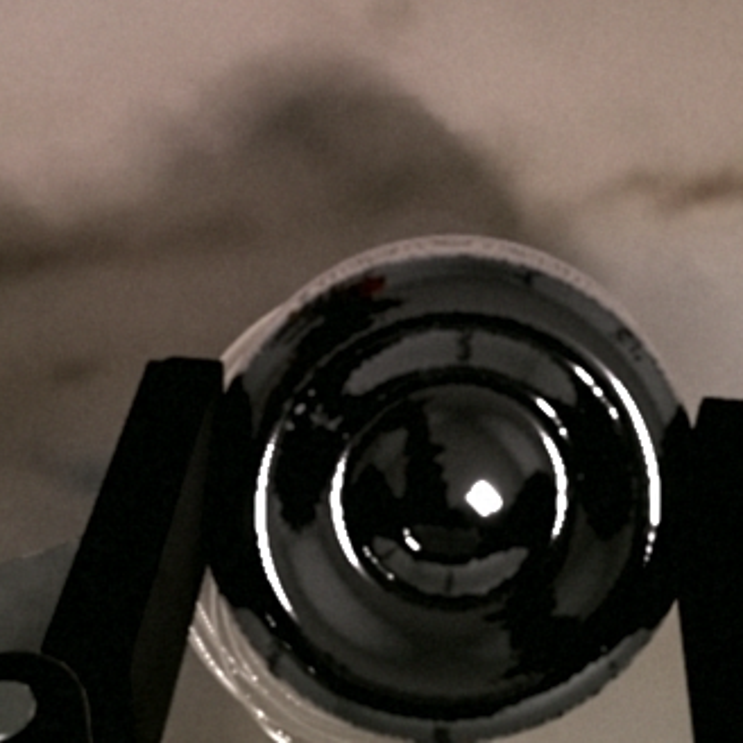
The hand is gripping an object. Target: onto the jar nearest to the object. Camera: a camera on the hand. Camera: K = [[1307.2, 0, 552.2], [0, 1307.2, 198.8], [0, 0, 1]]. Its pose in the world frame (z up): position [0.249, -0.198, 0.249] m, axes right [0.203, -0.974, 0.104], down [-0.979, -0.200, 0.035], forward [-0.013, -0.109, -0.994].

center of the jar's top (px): (398, 603)
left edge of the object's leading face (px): (212, 479)
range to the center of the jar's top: 17.9 cm

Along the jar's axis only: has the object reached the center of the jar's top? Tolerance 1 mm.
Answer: no
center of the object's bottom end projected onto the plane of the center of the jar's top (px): (447, 426)

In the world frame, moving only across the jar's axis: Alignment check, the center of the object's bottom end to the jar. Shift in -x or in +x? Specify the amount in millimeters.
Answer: 24 mm -x

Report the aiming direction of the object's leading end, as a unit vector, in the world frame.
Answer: [-0.01, -0.01, -1.00]

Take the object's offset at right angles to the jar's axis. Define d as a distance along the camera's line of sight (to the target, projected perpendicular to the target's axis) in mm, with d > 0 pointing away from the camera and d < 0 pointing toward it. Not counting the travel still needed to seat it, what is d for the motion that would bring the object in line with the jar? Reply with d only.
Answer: 23

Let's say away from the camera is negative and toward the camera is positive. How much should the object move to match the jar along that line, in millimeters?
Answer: -23 mm

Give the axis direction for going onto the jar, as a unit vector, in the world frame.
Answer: [0.00, 0.00, -1.00]
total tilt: 1°
